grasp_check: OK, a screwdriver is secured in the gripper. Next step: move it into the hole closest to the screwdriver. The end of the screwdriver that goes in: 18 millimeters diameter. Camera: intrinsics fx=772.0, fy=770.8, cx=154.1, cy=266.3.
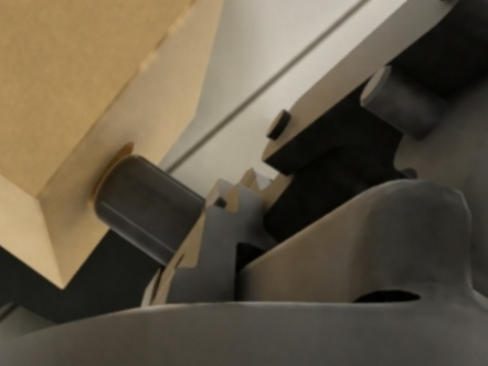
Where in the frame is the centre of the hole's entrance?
(111, 174)

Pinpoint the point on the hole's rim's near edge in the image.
(104, 169)

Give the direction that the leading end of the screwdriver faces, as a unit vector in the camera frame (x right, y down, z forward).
[-0.82, -0.57, 0.11]

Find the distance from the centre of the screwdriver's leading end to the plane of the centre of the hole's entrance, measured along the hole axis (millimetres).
1

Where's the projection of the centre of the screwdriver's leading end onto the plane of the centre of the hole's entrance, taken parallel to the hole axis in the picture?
(104, 177)

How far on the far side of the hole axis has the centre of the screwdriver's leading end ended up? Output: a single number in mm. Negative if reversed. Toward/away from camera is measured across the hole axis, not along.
-5

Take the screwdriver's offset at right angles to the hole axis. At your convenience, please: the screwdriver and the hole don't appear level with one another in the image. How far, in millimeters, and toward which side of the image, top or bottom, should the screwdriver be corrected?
Toward the top, 2 mm

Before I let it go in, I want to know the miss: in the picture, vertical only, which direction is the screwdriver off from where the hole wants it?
Down

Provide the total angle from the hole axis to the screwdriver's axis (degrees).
1
